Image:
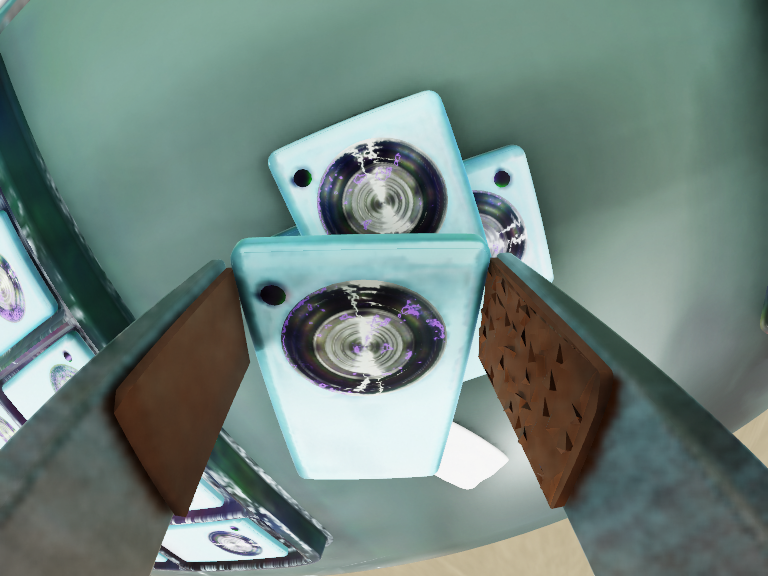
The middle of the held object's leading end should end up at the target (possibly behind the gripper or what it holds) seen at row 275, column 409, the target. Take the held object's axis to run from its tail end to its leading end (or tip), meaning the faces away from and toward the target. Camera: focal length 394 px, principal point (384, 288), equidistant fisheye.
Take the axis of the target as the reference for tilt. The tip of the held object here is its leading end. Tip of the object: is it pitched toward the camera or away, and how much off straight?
Toward, 11.5°
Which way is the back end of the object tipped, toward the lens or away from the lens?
Away from the lens
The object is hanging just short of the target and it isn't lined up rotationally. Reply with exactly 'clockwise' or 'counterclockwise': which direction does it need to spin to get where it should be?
counterclockwise
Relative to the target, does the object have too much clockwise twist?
Yes.
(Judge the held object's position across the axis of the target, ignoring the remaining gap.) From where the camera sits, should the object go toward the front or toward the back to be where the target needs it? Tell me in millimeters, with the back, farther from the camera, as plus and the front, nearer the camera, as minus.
-23.5 mm
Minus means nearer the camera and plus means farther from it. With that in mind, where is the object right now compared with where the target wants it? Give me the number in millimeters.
+23.5 mm
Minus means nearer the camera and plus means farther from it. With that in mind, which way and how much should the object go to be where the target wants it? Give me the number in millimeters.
-23.5 mm
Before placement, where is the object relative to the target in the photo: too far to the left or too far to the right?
It's too far to the left.
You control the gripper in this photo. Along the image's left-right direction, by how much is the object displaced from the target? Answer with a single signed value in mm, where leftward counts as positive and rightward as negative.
+16.3 mm
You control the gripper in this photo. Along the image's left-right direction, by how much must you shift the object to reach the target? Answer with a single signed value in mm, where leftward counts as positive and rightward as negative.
-16.3 mm
